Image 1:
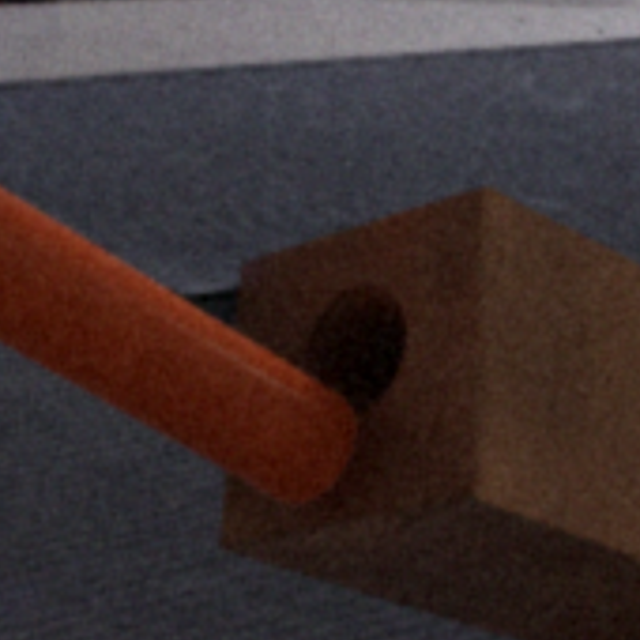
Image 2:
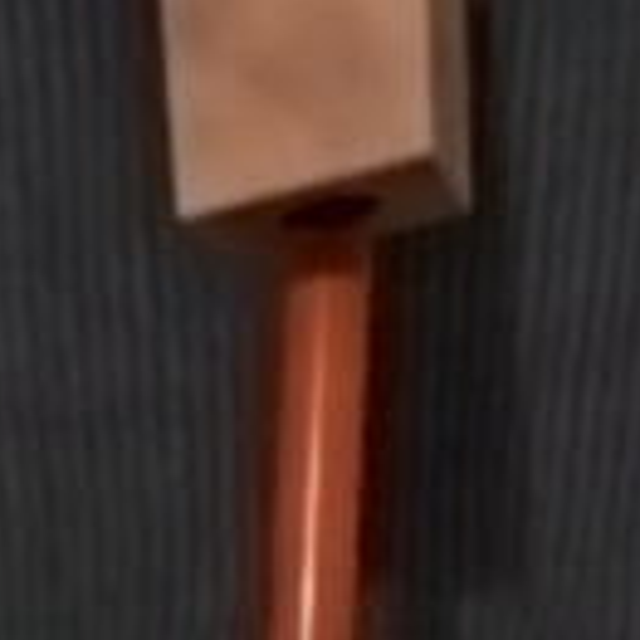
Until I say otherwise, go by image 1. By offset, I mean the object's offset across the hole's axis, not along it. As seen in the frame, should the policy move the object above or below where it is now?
Above
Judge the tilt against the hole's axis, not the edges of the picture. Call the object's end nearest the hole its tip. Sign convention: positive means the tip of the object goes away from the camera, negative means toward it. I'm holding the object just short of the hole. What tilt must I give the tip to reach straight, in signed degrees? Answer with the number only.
8
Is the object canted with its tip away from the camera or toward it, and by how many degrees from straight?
Tip toward the camera, 8°
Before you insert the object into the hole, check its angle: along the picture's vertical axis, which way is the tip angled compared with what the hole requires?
Down
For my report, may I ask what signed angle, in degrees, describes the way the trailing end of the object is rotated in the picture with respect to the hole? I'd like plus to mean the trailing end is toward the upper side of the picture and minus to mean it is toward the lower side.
+8°
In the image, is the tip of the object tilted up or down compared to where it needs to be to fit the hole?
down
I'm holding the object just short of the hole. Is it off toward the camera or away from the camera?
It's off toward the camera.
